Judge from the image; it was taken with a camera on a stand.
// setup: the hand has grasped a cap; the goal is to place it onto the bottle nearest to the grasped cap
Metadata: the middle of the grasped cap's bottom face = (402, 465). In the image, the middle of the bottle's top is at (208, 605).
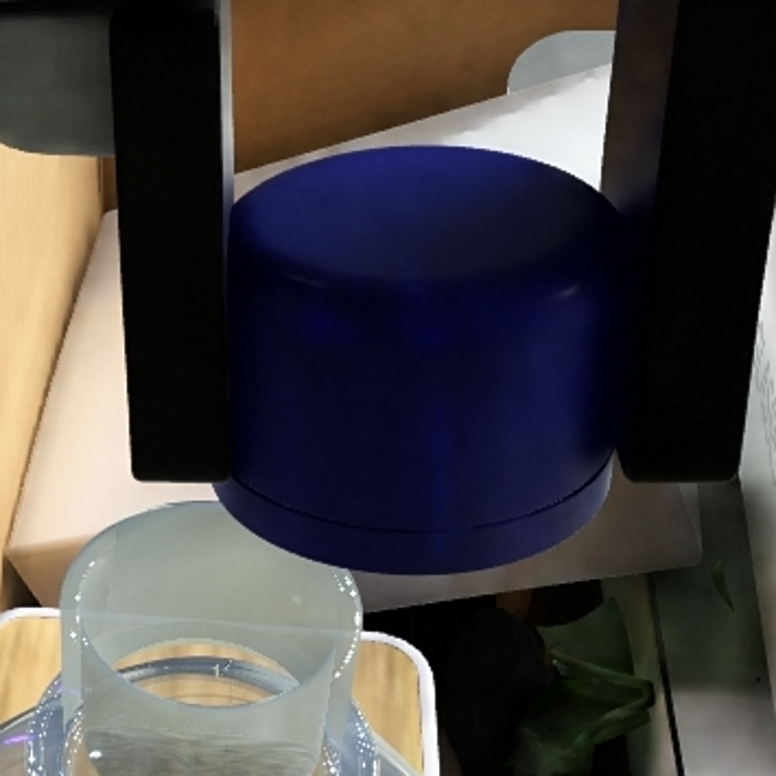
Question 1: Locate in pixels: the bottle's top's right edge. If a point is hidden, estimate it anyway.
(364, 625)
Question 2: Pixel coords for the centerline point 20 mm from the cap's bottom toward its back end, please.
(413, 237)
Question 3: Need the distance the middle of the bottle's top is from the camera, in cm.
14.8 cm
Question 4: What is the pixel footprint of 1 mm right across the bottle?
12.0
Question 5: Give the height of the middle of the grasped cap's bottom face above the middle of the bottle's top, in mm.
12.5 mm
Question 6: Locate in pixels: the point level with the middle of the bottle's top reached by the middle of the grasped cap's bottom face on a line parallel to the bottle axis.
(384, 571)
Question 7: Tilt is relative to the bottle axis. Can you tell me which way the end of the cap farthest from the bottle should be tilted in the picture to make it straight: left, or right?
Right
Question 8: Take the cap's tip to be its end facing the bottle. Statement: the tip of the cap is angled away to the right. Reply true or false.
true
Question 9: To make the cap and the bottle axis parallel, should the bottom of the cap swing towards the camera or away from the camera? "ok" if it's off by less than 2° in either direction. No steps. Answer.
away
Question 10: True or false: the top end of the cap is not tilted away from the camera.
False
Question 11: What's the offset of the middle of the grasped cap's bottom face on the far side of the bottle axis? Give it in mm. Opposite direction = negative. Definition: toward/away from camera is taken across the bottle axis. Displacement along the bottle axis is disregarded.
+6.4
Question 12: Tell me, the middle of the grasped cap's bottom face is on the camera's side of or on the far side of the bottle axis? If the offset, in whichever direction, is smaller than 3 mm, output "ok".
far side
